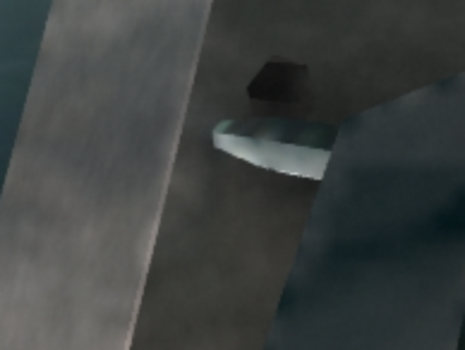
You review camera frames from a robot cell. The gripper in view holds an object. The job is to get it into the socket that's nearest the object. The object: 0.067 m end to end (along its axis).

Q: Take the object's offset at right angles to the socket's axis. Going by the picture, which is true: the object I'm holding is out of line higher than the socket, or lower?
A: lower

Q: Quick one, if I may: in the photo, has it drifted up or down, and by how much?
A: Down, 3.8 mm

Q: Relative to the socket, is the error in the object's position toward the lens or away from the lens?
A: Toward the lens
